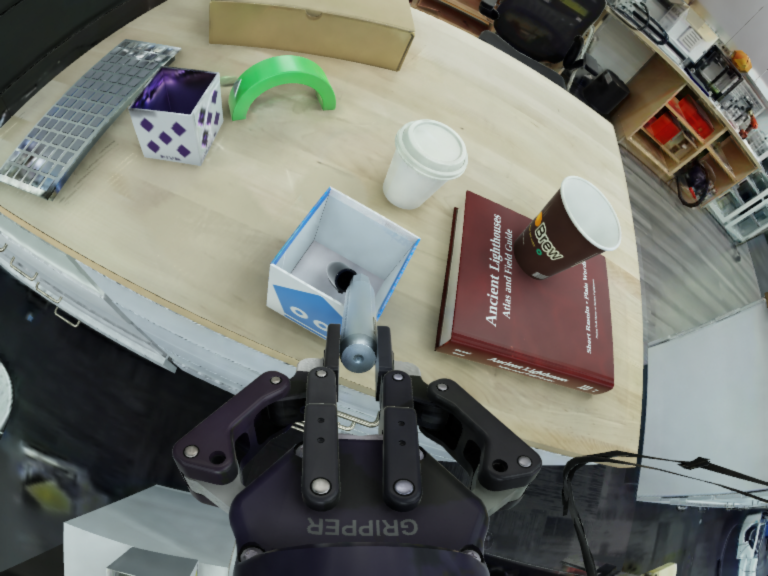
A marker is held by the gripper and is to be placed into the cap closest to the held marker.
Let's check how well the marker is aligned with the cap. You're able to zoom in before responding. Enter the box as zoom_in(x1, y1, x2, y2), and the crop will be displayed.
zoom_in(330, 240, 430, 340)
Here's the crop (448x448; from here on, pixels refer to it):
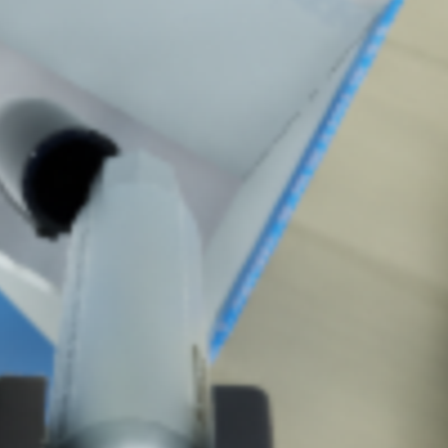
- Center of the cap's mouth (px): (75, 183)
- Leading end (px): (135, 193)
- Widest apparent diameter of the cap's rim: 90 px
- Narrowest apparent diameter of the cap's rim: 83 px
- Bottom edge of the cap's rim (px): (77, 226)
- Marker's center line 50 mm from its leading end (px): (131, 302)
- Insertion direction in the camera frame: [-0.36, -0.27, 0.89]
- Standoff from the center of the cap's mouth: 36 mm
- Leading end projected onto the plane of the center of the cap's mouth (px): (79, 145)
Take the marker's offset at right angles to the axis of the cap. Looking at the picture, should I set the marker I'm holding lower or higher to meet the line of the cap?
lower
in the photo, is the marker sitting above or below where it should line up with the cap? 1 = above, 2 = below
1
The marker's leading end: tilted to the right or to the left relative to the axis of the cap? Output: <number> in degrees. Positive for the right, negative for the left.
19
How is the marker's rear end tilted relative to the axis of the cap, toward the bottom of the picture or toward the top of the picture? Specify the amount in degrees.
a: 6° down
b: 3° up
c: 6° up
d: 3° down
d
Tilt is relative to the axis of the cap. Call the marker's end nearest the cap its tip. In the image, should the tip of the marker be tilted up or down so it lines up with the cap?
down
